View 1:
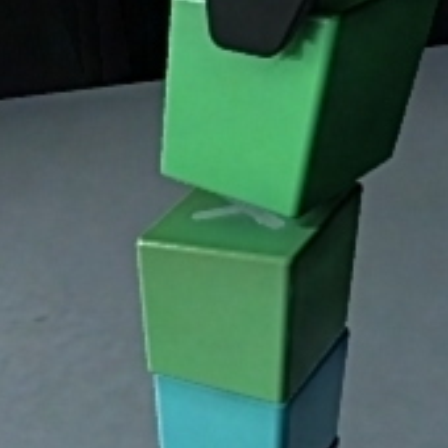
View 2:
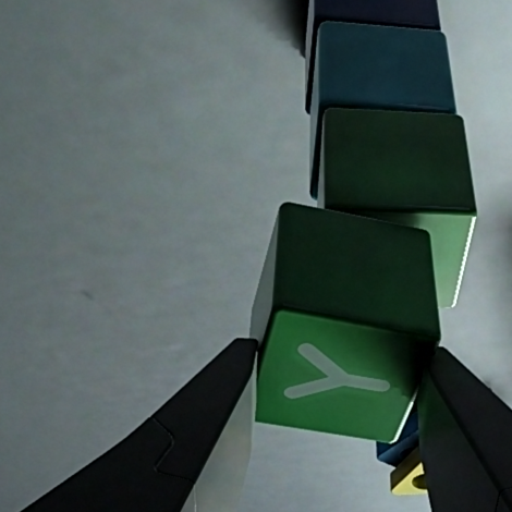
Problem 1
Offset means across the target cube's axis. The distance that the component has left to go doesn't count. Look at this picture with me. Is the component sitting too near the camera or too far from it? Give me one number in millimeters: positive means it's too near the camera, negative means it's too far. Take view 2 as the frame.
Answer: +0.8 mm
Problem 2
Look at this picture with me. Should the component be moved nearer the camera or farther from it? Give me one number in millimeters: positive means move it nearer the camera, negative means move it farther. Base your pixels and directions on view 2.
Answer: -0.8 mm
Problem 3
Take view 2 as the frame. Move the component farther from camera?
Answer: Yes
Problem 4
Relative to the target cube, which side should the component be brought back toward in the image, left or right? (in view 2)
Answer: Right
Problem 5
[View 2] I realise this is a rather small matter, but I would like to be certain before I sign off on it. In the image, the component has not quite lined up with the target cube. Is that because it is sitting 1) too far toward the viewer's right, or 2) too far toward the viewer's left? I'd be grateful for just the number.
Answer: 2
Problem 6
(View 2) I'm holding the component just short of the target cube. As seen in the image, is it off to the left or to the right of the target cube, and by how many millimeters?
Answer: To the left, 10.9 mm
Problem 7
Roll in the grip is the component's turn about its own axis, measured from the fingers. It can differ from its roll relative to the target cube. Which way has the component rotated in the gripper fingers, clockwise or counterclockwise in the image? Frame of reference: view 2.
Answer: Clockwise
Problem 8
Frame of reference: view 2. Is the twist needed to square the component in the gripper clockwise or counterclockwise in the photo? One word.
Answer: counterclockwise
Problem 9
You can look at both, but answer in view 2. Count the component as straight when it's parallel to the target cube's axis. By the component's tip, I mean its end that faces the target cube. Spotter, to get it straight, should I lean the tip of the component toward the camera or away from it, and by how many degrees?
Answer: Toward the camera, 8°
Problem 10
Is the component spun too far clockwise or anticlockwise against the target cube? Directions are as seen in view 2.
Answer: clockwise
